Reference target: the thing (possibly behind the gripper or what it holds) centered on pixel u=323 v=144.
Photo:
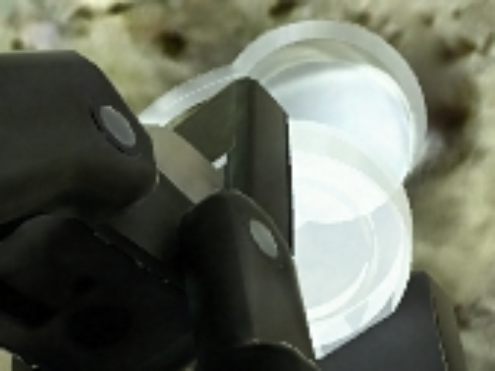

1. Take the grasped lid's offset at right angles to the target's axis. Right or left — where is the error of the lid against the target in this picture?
Left
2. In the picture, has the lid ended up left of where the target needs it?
Yes
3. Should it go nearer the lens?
Yes
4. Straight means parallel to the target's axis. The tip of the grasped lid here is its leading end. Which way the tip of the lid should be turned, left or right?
It should be turned to the left.
